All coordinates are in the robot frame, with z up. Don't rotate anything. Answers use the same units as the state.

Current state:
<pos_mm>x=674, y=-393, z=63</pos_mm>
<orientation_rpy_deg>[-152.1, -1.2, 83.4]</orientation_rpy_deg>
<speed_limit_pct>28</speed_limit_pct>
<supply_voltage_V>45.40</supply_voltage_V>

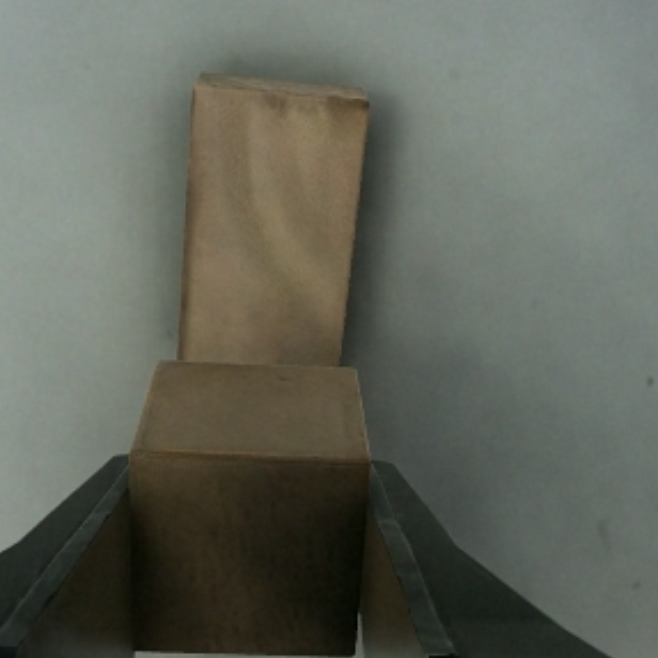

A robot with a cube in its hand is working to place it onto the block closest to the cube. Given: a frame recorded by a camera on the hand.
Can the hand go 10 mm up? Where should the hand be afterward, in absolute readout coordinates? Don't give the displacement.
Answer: x=674, y=-393, z=73
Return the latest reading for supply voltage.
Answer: 45.40 V
